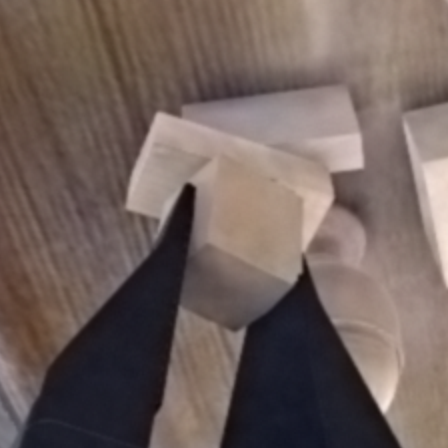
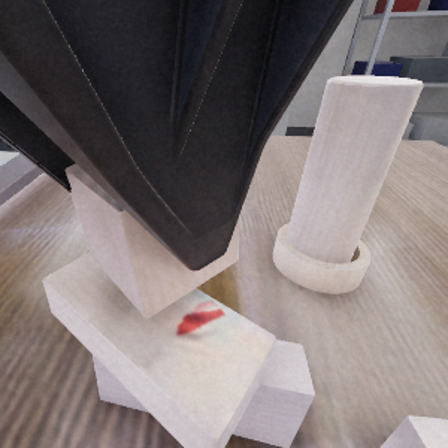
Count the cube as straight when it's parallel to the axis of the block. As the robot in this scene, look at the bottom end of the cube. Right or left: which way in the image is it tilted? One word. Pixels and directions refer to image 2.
right

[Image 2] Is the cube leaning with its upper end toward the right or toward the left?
Its upper end is leaning toward the left.

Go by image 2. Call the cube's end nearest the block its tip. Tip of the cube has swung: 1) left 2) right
2

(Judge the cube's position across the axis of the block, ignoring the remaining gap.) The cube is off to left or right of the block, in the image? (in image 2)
Right

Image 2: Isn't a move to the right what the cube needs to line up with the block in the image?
No

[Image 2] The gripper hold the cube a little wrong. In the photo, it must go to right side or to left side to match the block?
Left side

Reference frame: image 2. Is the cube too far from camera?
Yes

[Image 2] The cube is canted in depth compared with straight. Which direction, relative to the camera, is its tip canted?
Away from the camera

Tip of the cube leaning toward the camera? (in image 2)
No

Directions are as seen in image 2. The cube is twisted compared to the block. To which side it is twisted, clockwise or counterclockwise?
Clockwise

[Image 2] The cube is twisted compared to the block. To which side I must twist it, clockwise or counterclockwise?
Counterclockwise
